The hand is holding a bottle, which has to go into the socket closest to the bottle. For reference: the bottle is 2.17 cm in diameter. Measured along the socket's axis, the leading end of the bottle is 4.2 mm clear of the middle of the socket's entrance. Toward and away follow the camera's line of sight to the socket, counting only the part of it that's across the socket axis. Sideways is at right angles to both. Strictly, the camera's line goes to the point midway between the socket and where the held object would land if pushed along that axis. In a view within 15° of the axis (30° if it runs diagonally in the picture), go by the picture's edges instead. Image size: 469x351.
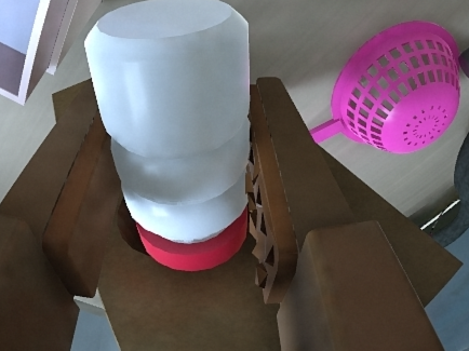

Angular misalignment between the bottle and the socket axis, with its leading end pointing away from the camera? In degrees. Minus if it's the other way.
-4
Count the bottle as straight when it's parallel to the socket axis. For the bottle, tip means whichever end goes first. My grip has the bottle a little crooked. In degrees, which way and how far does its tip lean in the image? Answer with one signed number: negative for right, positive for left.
8°
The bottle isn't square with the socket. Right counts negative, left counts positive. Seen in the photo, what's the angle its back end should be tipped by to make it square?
8°
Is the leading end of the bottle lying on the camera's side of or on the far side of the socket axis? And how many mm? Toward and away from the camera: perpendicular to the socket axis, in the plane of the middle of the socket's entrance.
Camera's side, 10 mm
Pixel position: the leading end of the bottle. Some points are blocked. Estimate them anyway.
(193, 230)
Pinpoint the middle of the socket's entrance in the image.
(168, 209)
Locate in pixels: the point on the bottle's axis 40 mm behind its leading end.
(167, 42)
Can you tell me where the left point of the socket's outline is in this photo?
(117, 228)
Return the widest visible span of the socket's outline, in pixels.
107 px
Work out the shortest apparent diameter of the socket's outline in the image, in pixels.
85 px
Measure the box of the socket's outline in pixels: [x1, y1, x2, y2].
[117, 169, 222, 256]
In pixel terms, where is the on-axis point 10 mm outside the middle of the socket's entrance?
(155, 183)
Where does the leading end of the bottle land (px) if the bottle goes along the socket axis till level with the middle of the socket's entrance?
(198, 239)
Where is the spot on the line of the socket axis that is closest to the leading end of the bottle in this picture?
(163, 199)
